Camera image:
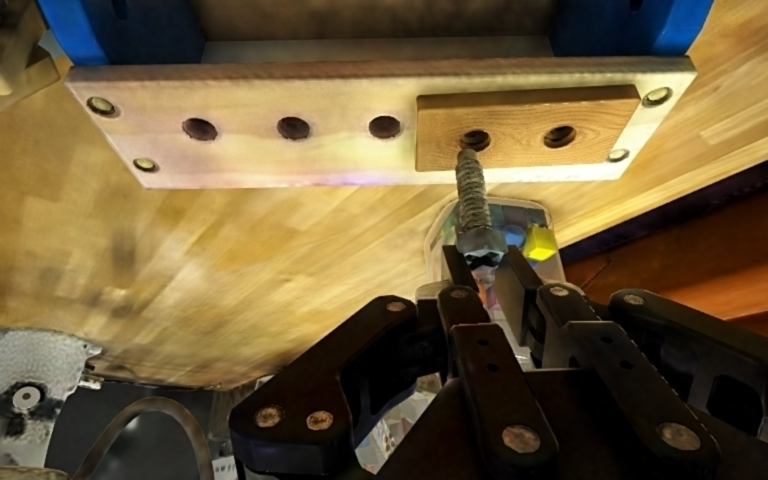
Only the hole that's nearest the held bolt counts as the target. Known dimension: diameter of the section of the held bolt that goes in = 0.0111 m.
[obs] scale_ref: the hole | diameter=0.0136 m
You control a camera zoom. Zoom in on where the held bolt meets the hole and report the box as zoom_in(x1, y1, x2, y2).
zoom_in(400, 100, 550, 250)
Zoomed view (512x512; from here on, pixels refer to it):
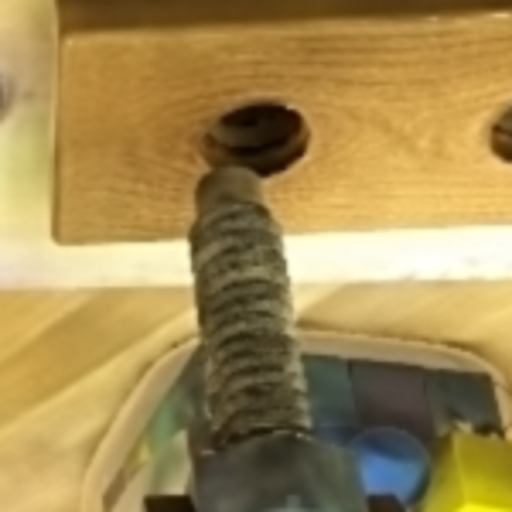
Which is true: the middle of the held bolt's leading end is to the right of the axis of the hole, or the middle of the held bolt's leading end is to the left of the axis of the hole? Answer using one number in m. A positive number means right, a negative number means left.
-0.0041
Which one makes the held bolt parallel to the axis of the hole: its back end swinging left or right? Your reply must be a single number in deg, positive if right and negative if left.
1
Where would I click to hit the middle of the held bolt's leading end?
(227, 185)
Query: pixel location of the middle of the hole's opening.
(255, 143)
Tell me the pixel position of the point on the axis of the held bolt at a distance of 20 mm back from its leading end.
(245, 316)
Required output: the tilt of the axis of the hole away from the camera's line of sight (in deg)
50
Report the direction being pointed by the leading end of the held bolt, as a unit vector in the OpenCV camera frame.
[-0.01, -0.87, 0.49]
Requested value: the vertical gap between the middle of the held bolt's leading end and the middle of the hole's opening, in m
0.0061
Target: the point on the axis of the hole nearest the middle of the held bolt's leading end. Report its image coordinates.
(261, 181)
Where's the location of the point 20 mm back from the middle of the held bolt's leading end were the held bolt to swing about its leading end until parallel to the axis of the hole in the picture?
(247, 316)
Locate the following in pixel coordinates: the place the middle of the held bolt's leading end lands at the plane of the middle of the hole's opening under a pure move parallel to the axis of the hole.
(222, 147)
